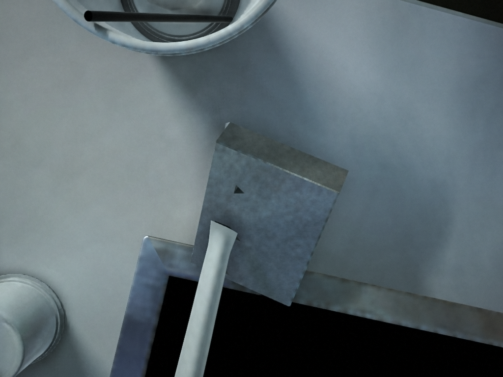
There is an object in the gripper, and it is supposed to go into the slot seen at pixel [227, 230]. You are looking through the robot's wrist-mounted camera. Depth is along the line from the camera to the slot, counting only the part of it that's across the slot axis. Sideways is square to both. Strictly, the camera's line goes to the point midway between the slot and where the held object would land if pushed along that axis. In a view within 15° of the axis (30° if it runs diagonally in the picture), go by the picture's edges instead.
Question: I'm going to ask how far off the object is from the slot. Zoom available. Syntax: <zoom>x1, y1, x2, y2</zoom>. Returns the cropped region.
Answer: <zoom>130, 160, 280, 310</zoom>
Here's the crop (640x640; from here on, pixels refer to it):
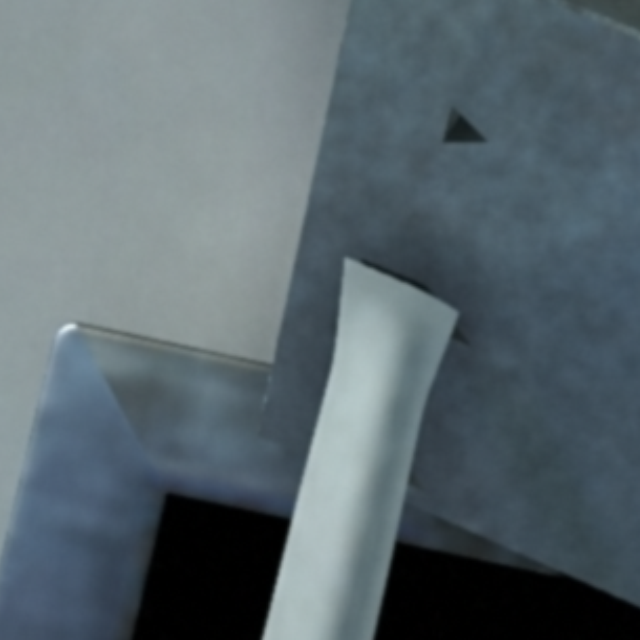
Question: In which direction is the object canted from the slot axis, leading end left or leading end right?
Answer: Left
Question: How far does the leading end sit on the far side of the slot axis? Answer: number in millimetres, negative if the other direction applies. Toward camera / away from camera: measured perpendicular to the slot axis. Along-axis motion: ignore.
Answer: -9.5
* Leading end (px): [403, 283]
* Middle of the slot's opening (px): [415, 302]
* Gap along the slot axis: 7.0 mm
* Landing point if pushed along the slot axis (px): [430, 239]
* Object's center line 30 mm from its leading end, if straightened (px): [274, 497]
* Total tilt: 14°
